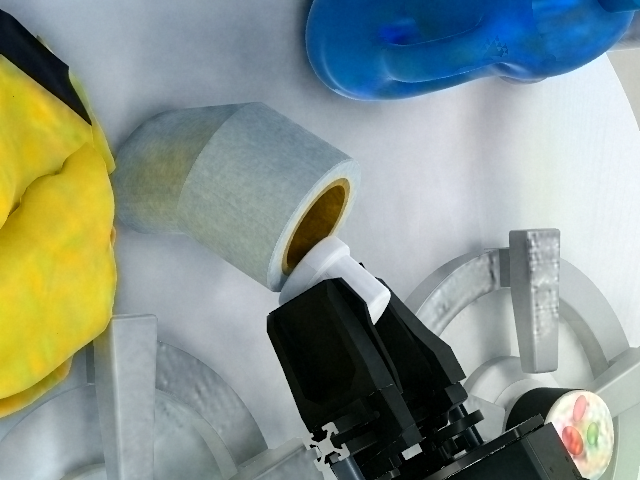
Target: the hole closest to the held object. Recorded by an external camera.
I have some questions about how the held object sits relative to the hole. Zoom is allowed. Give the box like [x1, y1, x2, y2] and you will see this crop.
[140, 80, 450, 390]
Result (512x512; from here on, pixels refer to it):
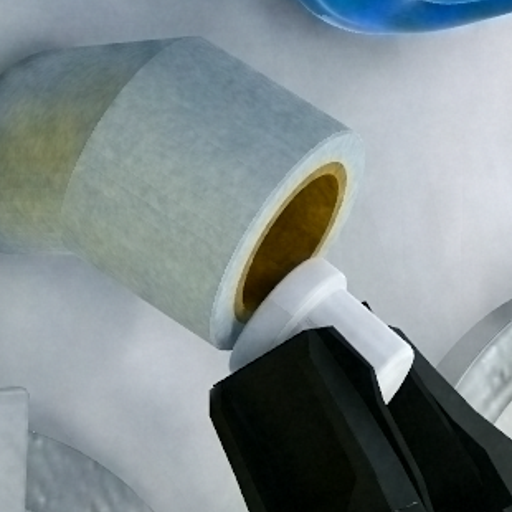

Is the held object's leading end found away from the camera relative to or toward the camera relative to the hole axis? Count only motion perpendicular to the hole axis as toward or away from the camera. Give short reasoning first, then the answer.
Leading end at [274, 314], hole at [290, 243]
Gap along the axis ≈ 1.9 mm
Pushed straight in, it lands at [265, 308]
Its miss has a component of 14.4 px away from the camera
Scale that way ≈ 1.79 px/mm
Offset = 14.4 / 1.79 = 8.0 mm
Answer: Away

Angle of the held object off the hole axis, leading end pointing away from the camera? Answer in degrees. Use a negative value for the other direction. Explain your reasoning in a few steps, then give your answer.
Leading end at [274, 314]
10 mm back along its center line: [319, 348]
If it were straight, that would be at [321, 344]
The difference has a component of 1.0 px away from the camera
At about 1.66 px/mm, that's 1.0 / 1.66 = 0.6 mm
Its rear end leans asin(0.6 / 10) = 3° that way, so its leading end points toward the camera
Answer: -3

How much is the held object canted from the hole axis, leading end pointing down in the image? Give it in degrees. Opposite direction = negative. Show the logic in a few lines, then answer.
Leading end at [274, 314]
10 mm back along its center line: [319, 348]
If it were straight, that would be at [321, 344]
The difference has a component of 5.0 px down in the image
At about 5.81 px/mm, that's 5.0 / 5.81 = 0.9 mm
Its rear end leans asin(0.9 / 10) = 5° that way, so its leading end points up in the image
Answer: -5
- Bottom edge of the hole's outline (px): [247, 310]
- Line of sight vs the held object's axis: 76 degrees
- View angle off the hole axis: 72 degrees
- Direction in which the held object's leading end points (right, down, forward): [-0.76, -0.60, 0.25]
